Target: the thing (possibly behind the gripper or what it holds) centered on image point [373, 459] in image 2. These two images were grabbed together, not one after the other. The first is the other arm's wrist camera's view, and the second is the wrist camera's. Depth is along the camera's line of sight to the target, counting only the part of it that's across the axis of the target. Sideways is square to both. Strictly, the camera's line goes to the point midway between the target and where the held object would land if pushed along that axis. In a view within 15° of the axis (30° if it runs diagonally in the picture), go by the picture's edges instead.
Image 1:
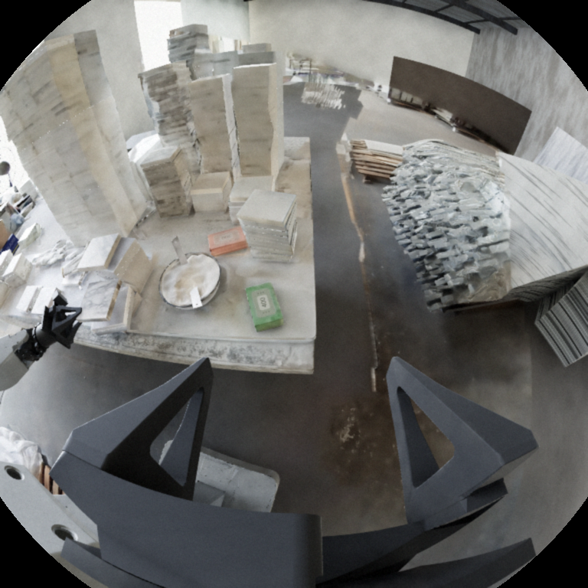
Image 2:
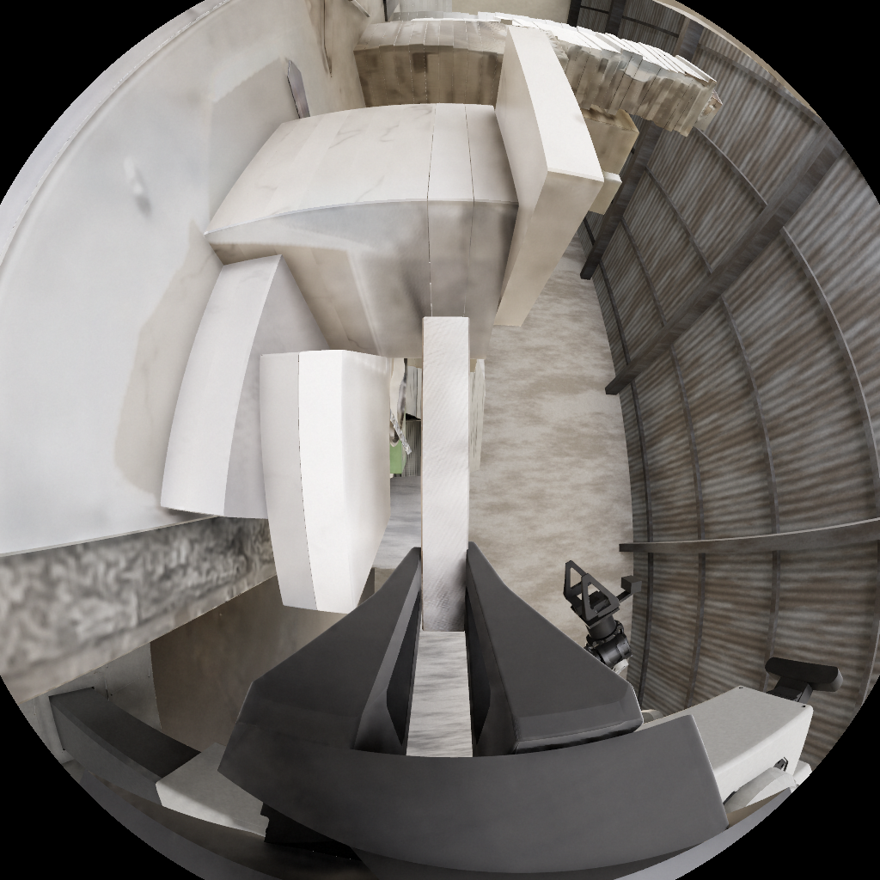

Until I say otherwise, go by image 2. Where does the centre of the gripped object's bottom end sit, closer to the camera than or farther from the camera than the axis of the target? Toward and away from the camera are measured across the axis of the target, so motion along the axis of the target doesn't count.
closer

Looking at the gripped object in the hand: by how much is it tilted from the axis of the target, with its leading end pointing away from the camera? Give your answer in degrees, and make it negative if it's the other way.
1

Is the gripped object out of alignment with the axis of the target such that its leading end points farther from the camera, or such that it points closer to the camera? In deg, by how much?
1° farther

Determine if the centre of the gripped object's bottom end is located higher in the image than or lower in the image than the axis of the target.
lower

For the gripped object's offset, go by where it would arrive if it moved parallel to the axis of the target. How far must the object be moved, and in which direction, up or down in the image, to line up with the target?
2.8 mm up

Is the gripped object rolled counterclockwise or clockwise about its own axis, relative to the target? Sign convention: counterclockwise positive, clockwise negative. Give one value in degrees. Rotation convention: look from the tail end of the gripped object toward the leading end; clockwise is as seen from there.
-10

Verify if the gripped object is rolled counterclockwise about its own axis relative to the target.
no
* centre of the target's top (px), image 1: (109,307)
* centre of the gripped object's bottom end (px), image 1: (100,302)
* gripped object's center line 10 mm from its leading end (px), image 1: (97,299)
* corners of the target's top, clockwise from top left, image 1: (97,294), (128,285), (123,322), (90,330)
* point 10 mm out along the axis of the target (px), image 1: (106,305)
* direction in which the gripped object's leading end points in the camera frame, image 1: [0.01, 0.56, 0.83]
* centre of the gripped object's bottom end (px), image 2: (430,467)
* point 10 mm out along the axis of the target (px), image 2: (394,460)
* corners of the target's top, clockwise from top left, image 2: (338,341), (389,357), (391,514), (355,615)
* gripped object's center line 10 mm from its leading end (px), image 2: (452,467)
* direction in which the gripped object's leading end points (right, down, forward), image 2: [-1.00, -0.01, 0.02]
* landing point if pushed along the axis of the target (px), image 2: (369,465)
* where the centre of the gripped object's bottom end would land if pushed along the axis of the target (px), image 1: (106,308)

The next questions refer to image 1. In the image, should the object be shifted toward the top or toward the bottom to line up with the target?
Toward the top

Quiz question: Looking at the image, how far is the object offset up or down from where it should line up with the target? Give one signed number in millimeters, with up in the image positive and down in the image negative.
-6.1 mm
